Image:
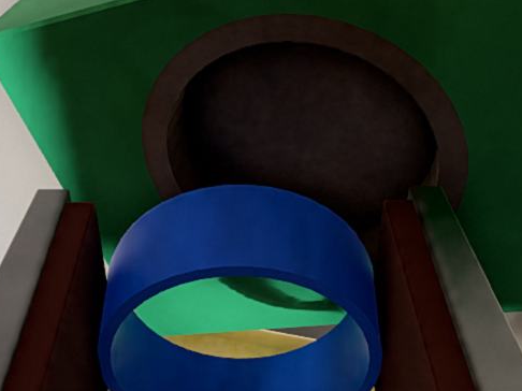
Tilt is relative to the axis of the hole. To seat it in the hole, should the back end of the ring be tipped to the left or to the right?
left
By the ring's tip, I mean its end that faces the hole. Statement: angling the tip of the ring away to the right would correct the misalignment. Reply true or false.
true
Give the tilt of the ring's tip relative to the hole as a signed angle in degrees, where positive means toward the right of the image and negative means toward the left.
-12°
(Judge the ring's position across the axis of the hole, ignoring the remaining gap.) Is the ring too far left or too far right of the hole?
left
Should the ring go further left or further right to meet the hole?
right
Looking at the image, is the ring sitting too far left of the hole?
Yes
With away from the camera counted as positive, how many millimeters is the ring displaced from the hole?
12 mm
